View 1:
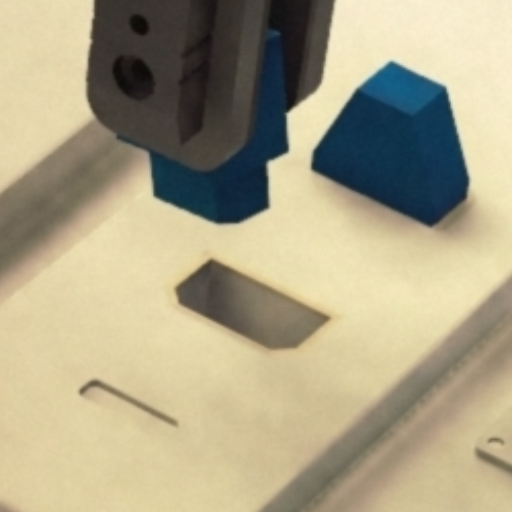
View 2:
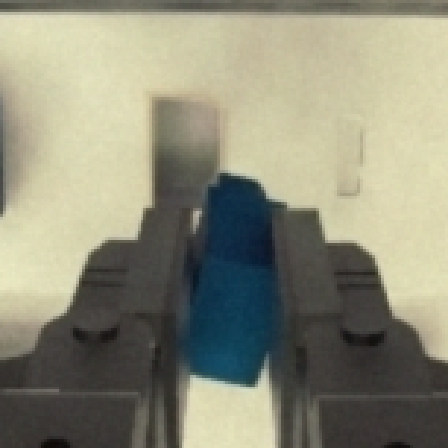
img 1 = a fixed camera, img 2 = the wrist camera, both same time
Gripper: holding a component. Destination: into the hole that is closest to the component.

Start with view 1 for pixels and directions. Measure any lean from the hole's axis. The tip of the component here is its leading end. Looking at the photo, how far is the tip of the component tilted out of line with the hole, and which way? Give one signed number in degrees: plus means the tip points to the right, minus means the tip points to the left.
10°
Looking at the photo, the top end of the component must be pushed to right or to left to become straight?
right
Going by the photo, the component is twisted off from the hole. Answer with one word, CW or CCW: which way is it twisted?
CW
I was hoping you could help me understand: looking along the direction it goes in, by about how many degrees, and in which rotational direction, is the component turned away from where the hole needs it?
13° clockwise
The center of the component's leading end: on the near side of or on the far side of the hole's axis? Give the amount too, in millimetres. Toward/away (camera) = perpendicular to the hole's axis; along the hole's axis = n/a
Near side, 3 mm
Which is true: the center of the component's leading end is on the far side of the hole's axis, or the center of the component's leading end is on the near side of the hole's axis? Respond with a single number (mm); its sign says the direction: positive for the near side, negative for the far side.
+3
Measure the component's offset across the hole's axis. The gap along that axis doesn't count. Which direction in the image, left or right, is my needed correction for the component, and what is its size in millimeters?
Right, 7 mm
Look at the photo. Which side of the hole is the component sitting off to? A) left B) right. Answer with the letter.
A
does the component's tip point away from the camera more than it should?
no
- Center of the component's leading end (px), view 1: [206, 200]
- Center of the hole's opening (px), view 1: [248, 306]
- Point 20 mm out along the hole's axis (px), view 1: [262, 192]
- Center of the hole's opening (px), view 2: [186, 153]
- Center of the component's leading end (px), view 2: [231, 220]
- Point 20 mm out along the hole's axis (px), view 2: [189, 191]
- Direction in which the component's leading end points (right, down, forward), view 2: [0.01, -0.45, 0.89]
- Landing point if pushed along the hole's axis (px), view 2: [223, 180]
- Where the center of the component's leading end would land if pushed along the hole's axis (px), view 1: [193, 315]
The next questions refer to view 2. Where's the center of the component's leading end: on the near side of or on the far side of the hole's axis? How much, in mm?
Far side, 6 mm
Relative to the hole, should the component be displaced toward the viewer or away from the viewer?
Toward the viewer
